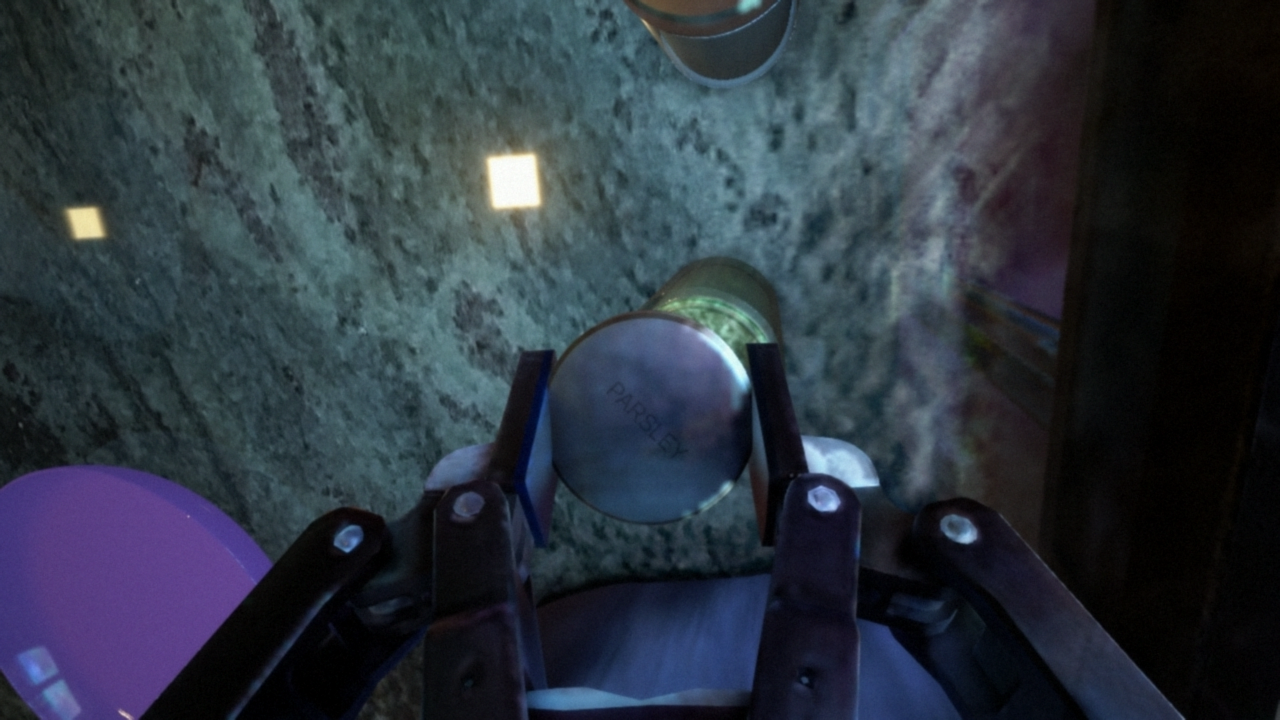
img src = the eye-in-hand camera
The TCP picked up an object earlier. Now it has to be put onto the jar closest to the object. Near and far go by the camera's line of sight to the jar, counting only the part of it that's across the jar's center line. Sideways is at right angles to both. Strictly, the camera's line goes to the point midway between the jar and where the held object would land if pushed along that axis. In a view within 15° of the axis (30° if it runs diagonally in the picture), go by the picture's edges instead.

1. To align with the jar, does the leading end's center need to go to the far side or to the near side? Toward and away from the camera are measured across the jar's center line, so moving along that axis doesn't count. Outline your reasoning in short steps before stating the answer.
Leading end at (650, 409), jar at (694, 381)
Gap along the axis ≈ 13.1 mm
Pushed straight on, it lands at (659, 391)
Its miss has a component of 22.5 px to the far side
Scale that way ≈ 3.89 px/mm
Offset = 22.5 / 3.89 = 5.8 mm
Final answer: near side
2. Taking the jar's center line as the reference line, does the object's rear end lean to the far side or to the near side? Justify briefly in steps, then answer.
Leading end at (650, 409)
10 mm back along its center line: (648, 418)
If it were straight, that would be at (641, 426)
The difference has a component of 8.9 px to the near side
At about 4.41 px/mm, that's 8.9 / 4.41 = 2.0 mm
Its rear end leans asin(2.0 / 10) = 12° that way, so its leading end points to the far side
Final answer: near side
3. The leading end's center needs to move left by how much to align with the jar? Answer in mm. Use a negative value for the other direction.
-6.8
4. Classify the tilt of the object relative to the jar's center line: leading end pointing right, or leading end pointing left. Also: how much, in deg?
4° left
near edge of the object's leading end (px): (688, 317)
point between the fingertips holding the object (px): (649, 373)
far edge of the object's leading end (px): (613, 498)
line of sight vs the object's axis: 11°
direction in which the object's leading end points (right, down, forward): [0.05, -0.11, 0.99]
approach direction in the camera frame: [0.19, -0.27, 0.94]
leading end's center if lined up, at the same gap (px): (687, 399)
